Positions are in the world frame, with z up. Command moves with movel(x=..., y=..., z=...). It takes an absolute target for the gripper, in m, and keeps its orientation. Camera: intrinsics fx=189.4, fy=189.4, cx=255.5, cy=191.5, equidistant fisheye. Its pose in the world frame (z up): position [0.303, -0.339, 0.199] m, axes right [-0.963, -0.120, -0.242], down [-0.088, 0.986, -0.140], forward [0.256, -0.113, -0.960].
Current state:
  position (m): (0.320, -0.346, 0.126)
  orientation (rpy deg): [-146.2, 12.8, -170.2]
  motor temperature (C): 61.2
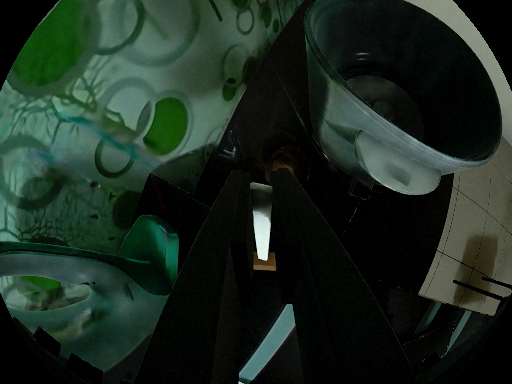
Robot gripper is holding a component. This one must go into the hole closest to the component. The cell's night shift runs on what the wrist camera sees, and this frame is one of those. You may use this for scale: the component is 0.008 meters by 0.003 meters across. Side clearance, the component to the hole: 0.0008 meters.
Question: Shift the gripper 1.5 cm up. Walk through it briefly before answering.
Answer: Now at (0.320, -0.346, 0.126)
Move by (0.000, 0.000, 0.015)
x: 0.320 + 0.000 = 0.320
y: -0.346 + 0.000 = -0.346
z: 0.126 + 0.015 = 0.141
Final answer: movel(x=0.320, y=-0.346, z=0.141)
